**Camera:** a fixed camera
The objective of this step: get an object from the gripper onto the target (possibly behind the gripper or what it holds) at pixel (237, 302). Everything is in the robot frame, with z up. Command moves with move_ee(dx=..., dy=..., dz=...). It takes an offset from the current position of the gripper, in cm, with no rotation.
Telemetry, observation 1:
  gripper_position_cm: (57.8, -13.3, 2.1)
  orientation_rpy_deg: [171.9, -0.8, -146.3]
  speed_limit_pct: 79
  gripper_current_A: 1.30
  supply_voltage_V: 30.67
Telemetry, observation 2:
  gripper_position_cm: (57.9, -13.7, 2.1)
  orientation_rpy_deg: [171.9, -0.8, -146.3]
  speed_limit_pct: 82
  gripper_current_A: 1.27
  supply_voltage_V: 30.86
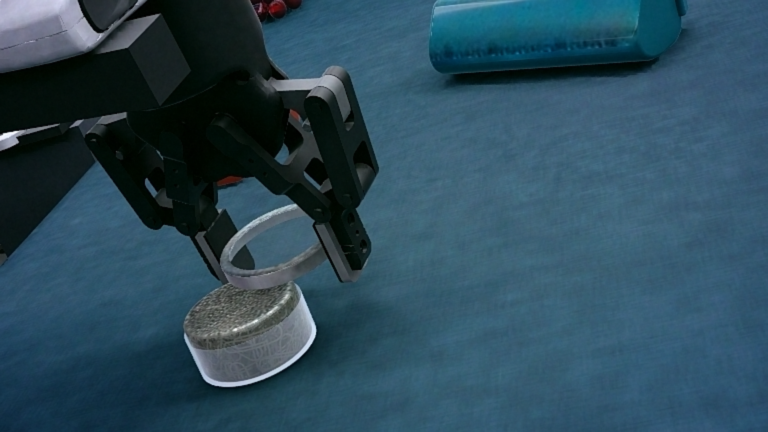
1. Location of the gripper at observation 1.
(57.8, -13.3, 2.1)
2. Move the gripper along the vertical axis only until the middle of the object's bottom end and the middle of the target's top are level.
move_ee(dx=0.0, dy=0.0, dz=-0.7)
